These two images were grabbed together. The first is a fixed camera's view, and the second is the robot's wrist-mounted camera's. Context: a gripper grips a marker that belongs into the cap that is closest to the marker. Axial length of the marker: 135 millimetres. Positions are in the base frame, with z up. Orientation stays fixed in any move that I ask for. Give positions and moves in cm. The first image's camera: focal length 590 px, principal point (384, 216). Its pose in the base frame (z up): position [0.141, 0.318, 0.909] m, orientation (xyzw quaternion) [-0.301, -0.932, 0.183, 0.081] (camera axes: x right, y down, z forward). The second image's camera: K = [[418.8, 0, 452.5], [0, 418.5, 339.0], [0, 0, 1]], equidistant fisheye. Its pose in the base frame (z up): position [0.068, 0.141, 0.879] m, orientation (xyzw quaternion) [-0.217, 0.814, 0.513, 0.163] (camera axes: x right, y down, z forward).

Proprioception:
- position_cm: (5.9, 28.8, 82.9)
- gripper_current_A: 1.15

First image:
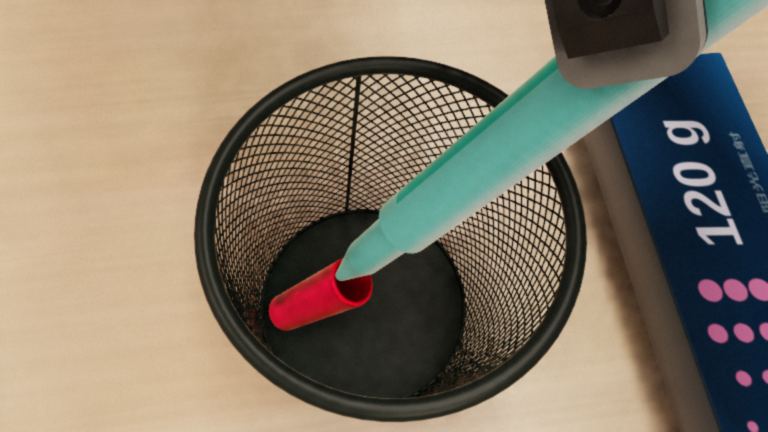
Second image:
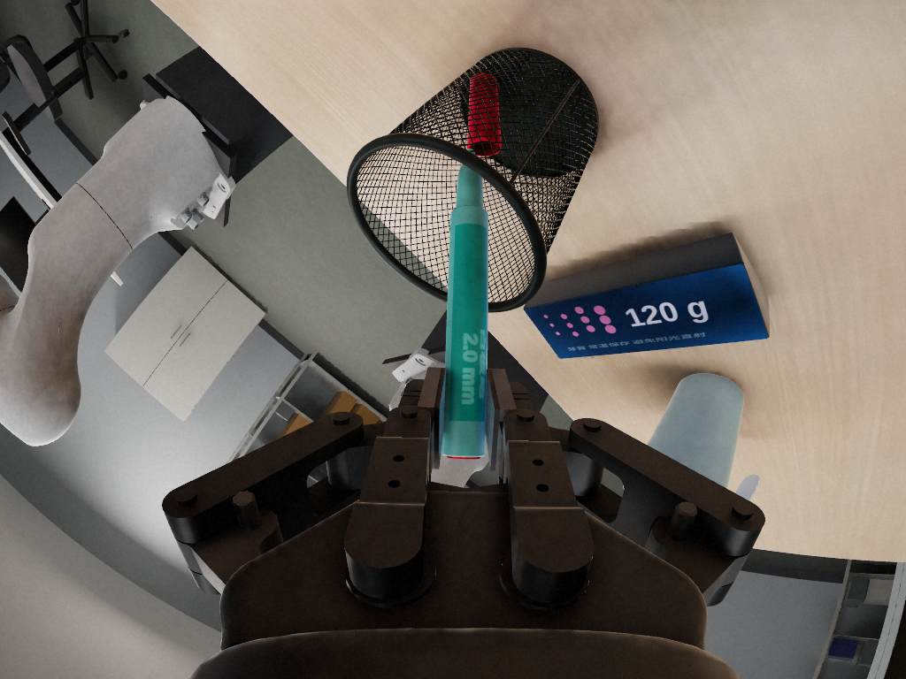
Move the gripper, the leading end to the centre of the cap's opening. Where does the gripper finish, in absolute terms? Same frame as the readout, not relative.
(5.5, 29.0, 82.1)
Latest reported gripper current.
1.15 A
